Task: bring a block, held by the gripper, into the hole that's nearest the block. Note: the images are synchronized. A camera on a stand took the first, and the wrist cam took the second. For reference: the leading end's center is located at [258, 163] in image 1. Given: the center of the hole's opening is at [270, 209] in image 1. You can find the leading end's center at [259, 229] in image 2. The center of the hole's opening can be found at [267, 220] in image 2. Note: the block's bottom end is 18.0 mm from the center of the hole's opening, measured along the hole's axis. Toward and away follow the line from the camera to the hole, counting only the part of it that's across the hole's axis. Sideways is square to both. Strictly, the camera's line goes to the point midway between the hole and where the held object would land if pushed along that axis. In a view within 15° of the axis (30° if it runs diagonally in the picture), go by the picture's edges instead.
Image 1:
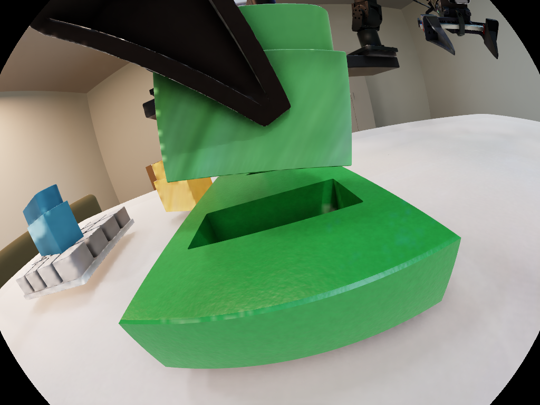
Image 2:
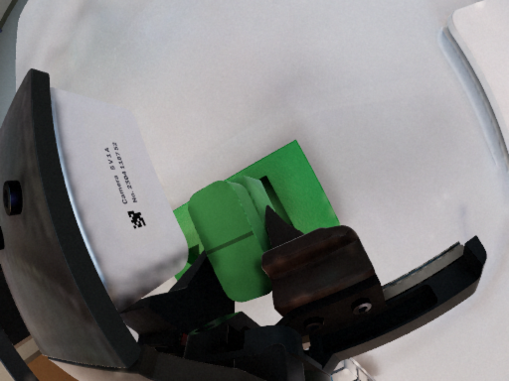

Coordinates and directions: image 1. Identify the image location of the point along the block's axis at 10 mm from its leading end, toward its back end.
[255, 137]
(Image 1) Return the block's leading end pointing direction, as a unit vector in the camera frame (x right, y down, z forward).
[0.08, 0.93, 0.36]
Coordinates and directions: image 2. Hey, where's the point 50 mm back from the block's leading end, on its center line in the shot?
[234, 241]
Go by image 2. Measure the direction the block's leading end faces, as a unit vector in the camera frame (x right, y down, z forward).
[0.28, 0.04, 0.96]
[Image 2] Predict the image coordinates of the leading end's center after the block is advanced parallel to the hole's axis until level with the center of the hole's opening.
[264, 222]
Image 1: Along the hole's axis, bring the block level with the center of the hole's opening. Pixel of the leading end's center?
[270, 206]
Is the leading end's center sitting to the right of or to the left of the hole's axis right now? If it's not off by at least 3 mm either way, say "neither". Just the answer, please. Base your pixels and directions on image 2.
neither
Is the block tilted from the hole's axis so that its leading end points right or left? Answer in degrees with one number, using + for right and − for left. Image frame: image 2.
8.8
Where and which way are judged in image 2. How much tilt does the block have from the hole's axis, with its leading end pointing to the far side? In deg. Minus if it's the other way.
6.2
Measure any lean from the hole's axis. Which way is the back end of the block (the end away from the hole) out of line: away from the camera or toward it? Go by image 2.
Toward it
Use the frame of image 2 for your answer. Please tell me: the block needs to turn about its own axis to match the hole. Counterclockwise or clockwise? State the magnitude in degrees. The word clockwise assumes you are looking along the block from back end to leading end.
Counterclockwise, 1.1°
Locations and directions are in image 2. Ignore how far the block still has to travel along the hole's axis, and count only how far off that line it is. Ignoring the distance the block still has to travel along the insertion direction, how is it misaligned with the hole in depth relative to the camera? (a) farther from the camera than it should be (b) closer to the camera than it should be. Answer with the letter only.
a
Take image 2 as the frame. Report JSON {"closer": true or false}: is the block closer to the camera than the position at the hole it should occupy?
{"closer": false}
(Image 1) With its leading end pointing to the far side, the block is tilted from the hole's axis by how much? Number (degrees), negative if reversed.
1.2
